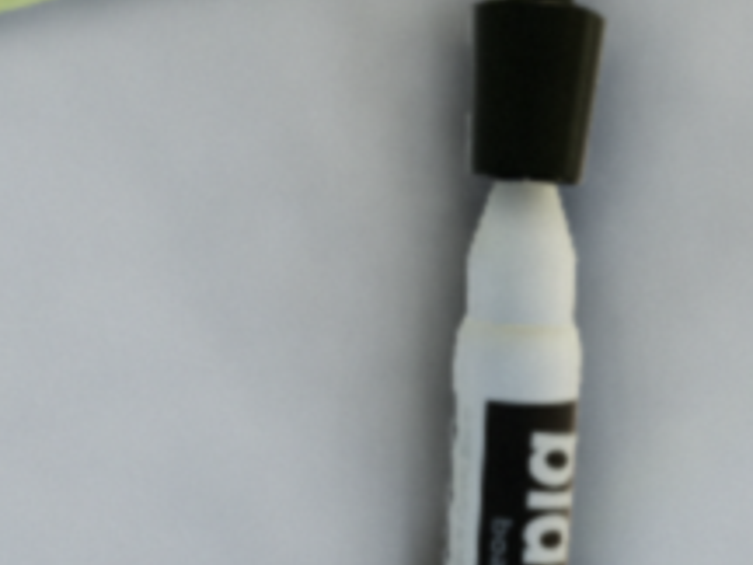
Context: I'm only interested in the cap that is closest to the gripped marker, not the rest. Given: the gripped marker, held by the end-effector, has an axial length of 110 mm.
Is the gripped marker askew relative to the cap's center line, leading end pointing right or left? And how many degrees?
3 deg left

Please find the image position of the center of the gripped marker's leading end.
(525, 182)

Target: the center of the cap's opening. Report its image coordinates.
(525, 176)

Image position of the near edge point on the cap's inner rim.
(525, 174)

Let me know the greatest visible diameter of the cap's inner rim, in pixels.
110

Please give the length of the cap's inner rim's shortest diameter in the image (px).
4

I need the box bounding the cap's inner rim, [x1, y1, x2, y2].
[470, 170, 579, 183]

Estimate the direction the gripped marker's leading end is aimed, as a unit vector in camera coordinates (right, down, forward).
[0.02, -0.95, -0.30]

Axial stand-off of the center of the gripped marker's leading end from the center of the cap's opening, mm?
0.8 mm

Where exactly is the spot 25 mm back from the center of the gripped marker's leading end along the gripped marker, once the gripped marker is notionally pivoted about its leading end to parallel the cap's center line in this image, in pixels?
(506, 365)

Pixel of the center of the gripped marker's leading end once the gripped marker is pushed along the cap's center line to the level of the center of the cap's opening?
(525, 176)
